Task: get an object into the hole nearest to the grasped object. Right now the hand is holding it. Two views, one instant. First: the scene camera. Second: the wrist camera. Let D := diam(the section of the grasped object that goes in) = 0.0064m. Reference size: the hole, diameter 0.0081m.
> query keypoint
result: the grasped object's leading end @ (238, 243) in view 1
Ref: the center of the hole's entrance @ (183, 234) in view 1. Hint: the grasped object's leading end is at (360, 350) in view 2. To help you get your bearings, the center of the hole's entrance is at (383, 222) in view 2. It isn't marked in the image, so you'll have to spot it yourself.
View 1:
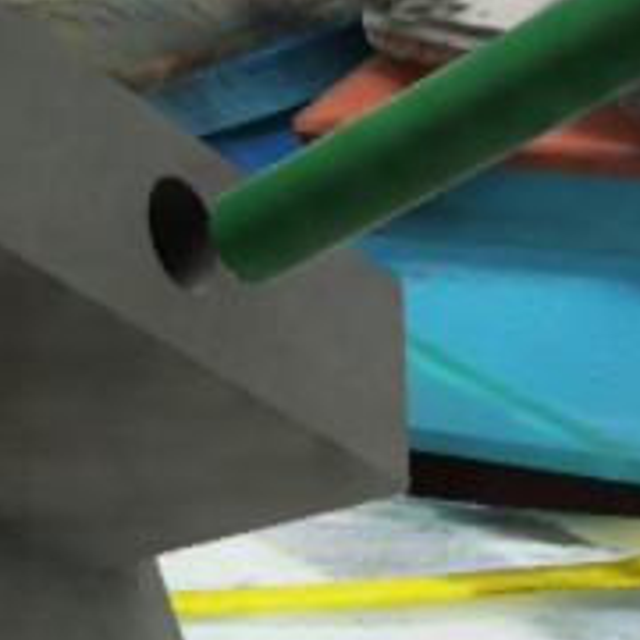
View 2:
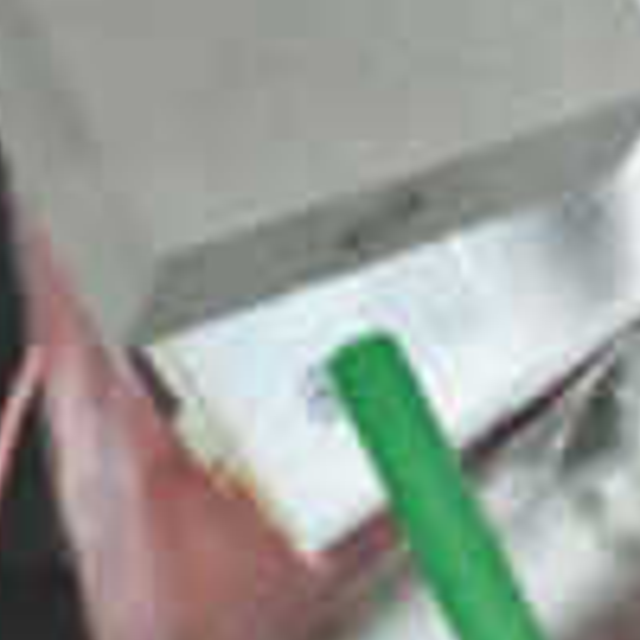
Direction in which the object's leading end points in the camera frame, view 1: [-0.76, 0.41, 0.50]
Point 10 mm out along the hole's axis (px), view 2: (443, 323)
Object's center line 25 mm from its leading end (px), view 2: (488, 612)
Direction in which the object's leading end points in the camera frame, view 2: [-0.45, -0.76, 0.47]
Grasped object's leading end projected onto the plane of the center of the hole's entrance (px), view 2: (314, 270)
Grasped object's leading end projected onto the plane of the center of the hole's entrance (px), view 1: (137, 275)
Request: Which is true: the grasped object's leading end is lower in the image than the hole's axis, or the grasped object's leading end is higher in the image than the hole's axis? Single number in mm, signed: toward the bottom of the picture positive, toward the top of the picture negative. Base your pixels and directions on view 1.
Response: 2
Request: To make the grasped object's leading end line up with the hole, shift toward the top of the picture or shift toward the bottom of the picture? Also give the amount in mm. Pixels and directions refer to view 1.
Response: Up, 2 mm
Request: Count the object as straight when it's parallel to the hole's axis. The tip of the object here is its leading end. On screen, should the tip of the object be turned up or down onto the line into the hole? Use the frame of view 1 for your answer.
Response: up
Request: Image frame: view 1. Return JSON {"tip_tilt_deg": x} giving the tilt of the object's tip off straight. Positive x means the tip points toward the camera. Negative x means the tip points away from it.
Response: {"tip_tilt_deg": -3.4}
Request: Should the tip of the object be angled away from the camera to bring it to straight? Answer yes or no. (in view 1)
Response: no
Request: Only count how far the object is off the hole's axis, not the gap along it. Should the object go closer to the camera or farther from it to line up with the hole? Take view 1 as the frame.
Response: Farther
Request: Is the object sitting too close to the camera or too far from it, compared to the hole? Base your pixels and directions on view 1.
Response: Too close
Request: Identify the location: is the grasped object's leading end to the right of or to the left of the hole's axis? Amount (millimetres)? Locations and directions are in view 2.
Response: Left, 7 mm
